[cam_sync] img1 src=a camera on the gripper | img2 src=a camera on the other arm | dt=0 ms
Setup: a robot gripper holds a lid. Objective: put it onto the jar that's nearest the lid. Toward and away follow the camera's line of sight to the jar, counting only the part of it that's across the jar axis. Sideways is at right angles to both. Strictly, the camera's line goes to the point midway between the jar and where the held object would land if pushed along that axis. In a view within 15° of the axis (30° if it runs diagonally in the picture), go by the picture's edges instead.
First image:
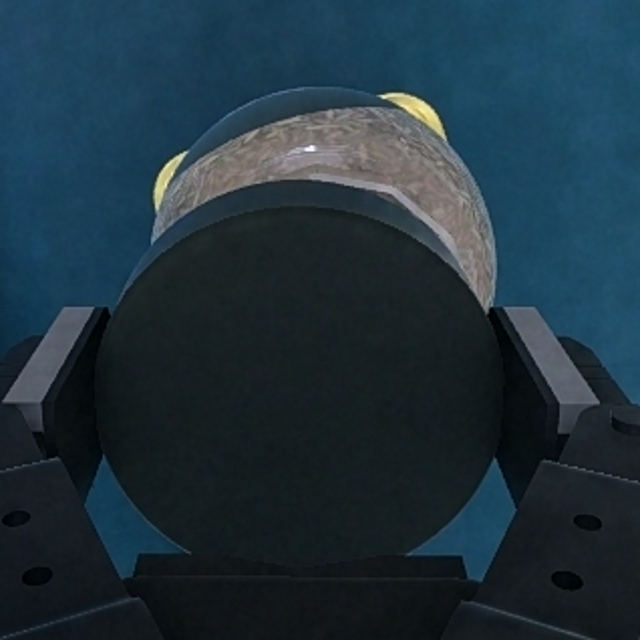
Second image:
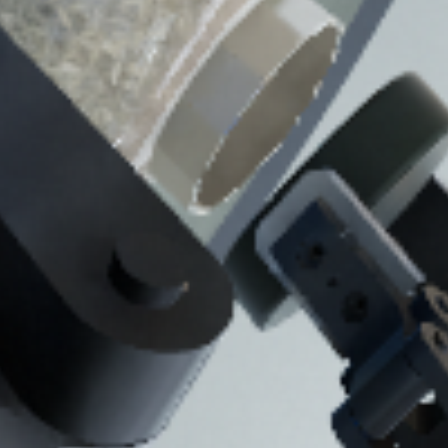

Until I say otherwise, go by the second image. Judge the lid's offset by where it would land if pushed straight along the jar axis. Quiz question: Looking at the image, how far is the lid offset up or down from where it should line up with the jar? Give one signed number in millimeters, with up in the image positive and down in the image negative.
-2.3 mm

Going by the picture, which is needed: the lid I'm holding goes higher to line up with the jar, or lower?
higher

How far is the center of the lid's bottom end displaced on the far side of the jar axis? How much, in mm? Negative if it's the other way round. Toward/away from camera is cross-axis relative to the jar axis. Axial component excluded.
-5.6

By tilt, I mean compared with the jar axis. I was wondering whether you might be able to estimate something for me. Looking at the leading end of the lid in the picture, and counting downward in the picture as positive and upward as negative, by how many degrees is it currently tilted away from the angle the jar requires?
-7°

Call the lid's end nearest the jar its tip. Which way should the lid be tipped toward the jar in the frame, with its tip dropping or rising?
dropping
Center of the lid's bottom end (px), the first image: (297, 356)
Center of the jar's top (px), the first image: (328, 318)
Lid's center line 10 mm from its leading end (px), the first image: (298, 382)
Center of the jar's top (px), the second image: (270, 119)
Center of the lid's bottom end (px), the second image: (318, 174)
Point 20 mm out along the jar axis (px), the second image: (324, 167)
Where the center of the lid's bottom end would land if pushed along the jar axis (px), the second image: (260, 123)
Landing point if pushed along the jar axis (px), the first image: (297, 322)
